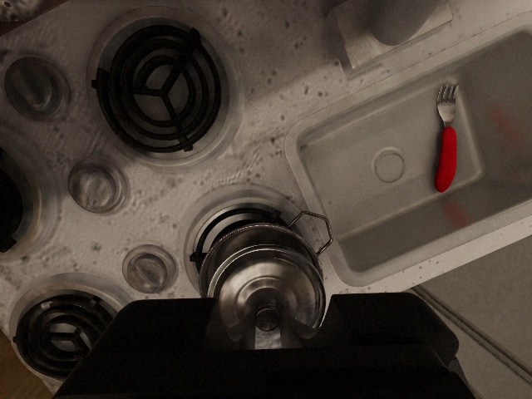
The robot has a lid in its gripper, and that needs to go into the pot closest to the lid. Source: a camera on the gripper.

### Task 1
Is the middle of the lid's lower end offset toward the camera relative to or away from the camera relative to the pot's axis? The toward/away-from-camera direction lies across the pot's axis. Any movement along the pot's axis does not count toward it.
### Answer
away

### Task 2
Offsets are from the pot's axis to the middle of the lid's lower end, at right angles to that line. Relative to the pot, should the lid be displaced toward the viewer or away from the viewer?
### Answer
Toward the viewer

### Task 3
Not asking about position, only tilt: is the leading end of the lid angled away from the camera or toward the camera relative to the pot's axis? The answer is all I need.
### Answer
away

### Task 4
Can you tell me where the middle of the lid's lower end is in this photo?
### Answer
[266, 301]

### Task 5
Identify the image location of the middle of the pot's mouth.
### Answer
[261, 284]

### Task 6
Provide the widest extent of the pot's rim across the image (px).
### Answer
120 px

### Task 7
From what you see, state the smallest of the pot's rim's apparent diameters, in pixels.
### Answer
109 px

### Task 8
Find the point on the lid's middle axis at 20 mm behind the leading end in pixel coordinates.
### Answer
[267, 318]

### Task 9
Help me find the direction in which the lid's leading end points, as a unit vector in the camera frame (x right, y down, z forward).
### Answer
[-0.02, -0.07, 1.00]

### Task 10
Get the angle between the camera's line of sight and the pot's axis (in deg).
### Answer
32°

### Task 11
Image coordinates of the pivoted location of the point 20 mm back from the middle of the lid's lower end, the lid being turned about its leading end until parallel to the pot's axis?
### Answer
[267, 321]
